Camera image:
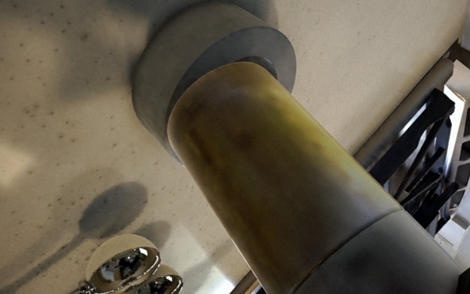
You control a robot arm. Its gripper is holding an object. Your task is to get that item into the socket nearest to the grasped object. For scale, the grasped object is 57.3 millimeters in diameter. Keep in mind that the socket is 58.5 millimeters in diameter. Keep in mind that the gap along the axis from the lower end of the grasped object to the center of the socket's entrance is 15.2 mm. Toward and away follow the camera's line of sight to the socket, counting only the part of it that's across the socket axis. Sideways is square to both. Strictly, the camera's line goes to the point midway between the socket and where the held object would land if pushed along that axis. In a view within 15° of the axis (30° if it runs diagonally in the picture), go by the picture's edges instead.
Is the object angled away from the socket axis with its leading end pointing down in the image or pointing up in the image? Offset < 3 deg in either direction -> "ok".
up

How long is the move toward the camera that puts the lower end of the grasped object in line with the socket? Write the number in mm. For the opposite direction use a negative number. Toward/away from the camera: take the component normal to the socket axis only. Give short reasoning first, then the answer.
Leading end at (222, 111), socket at (238, 104)
Gap along the axis ≈ 15.2 mm
Pushed straight in, it lands at (204, 95)
Its miss has a component of 31.4 px toward the camera
Scale that way ≈ 1.22 px/mm
Offset = 31.4 / 1.22 = 25.7 mm
Answer: -25.7

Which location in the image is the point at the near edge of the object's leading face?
(188, 84)

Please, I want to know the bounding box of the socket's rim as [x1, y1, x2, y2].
[193, 56, 277, 147]

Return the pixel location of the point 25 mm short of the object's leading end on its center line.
(250, 146)

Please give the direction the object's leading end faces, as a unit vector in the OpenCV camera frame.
[-0.56, -0.64, 0.53]

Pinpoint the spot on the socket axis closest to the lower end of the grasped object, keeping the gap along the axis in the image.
(255, 118)

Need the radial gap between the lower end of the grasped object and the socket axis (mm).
27.0
